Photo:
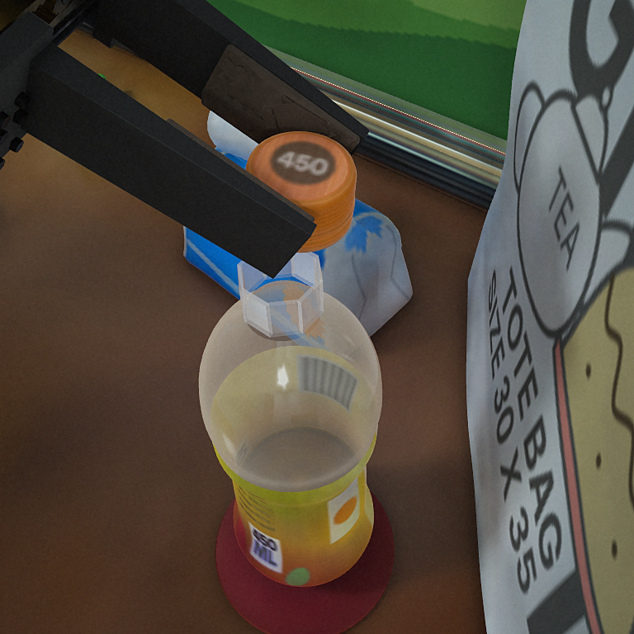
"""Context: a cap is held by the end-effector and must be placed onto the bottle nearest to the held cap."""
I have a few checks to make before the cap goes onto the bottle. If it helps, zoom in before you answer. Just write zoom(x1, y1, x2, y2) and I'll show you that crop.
zoom(170, 80, 410, 320)
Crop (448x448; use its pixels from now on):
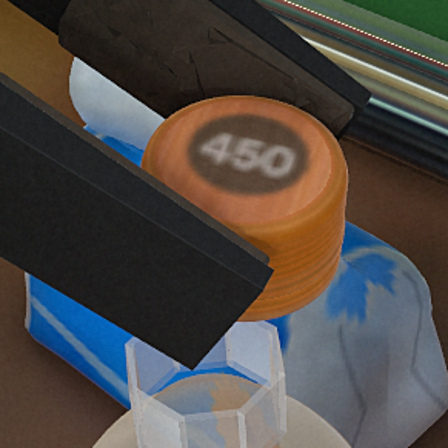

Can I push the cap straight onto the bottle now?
Not yet. Swing the cap's tail end 5° left and 3° farther from the camera, pivoting on its bottom. Shift the cap 7 mm left and 13 mm closer to the camera. Then guide it straight on.

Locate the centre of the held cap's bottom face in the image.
(240, 247)

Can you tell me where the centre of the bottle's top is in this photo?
(204, 359)

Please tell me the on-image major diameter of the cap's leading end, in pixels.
200 px

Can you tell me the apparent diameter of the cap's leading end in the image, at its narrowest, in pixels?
146 px

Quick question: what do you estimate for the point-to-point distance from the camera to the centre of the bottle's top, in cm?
21.2 cm

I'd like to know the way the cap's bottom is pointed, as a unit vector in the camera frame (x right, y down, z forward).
[-0.06, 0.57, 0.82]

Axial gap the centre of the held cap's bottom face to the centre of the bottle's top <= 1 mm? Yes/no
no

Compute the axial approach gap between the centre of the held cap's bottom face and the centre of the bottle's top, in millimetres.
11 mm

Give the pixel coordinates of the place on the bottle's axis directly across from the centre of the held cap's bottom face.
(199, 310)

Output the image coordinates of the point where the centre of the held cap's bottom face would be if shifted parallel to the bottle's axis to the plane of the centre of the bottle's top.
(243, 297)
